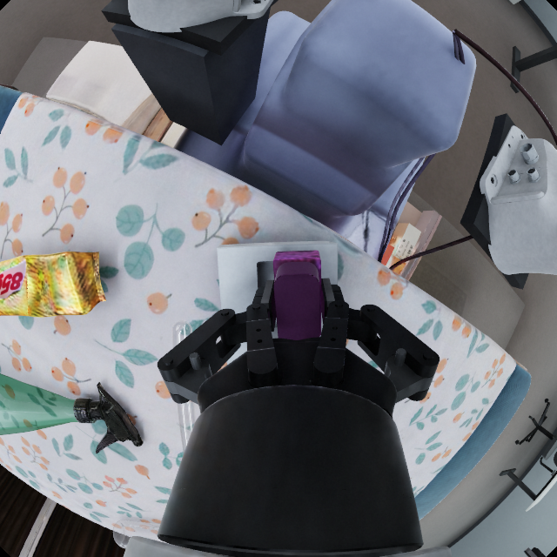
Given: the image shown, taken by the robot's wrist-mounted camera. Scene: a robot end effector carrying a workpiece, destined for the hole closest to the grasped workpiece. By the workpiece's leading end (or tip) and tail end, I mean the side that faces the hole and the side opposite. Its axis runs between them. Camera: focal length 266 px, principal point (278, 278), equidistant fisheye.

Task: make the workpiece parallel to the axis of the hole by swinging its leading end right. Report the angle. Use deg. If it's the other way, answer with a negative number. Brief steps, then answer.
Leading end at (299, 289)
30 mm back along its center line: (298, 308)
If it were straight, that would be at (308, 300)
The difference has a component of 9.6 px left
At about 1.44 px/mm, that's 9.6 / 1.44 = 6.7 mm
Its tail end leans asin(6.7 / 30) = 13° that way, so its leading end points right
=> -13

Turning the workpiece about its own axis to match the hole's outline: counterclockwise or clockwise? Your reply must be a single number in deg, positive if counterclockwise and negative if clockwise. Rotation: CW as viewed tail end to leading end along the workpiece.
-3

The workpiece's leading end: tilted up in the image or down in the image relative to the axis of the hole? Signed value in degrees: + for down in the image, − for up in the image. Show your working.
Leading end at (299, 289)
30 mm back along its center line: (298, 308)
If it were straight, that would be at (308, 300)
The difference has a component of 8.9 px down in the image
At about 1.42 px/mm, that's 8.9 / 1.42 = 6.3 mm
Its tail end leans asin(6.3 / 30) = 12° that way, so its leading end points up in the image
=> -12

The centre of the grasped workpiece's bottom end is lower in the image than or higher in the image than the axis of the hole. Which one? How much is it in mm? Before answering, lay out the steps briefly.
Leading end at (299, 289), hole at (279, 300)
Gap along the axis ≈ 10.4 mm
Pushed straight in, it lands at (296, 286)
Its miss has a component of 13.3 px up in the image
Scale that way ≈ 1.19 px/mm
Offset = 13.3 / 1.19 = 11.2 mm
=> 11.2 mm higher
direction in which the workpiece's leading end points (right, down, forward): [0.08, -0.39, 0.92]
